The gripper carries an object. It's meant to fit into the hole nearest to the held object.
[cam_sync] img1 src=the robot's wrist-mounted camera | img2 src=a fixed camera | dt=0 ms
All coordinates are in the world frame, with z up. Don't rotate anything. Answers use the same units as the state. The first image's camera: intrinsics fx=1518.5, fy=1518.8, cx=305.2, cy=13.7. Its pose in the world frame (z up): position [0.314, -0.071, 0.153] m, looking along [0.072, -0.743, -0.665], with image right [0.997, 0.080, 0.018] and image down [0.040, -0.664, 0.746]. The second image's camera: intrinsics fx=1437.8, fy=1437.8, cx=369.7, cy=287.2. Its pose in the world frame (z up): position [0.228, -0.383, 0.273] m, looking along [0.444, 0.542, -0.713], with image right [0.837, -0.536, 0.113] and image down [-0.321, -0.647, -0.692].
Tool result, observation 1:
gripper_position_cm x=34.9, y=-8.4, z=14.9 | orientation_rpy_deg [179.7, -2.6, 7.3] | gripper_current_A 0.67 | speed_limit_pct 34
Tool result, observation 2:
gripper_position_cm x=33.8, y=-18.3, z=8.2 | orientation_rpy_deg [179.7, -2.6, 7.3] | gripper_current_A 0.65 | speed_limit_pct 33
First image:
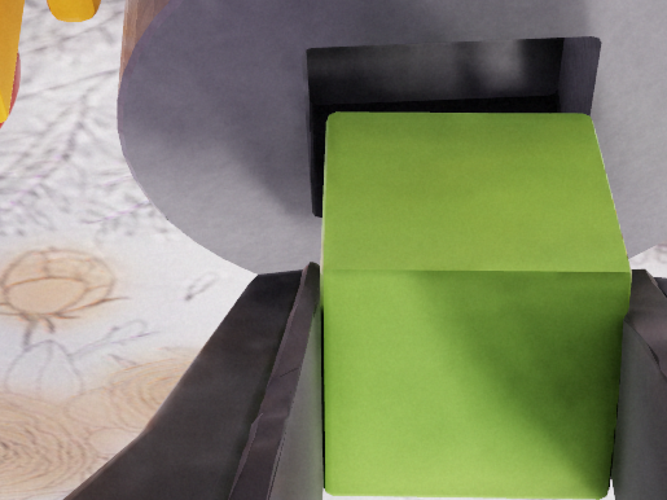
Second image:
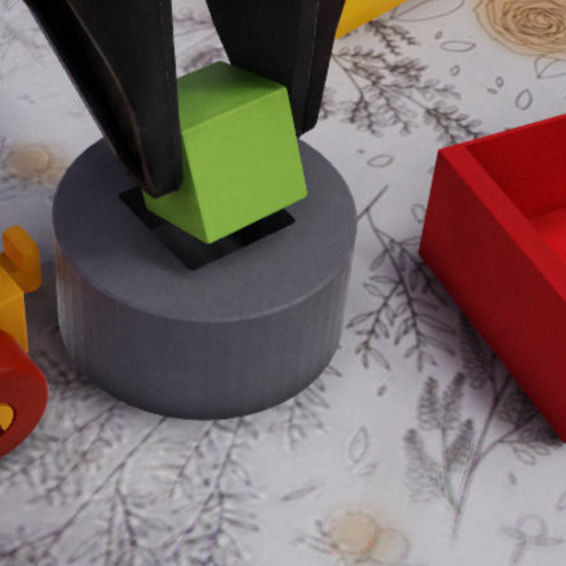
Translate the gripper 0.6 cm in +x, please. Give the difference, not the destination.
x=0.6, y=0.0, z=0.0
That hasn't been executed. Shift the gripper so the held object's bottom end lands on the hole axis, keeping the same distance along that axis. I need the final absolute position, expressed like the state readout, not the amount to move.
x=33.7, y=-17.7, z=8.2
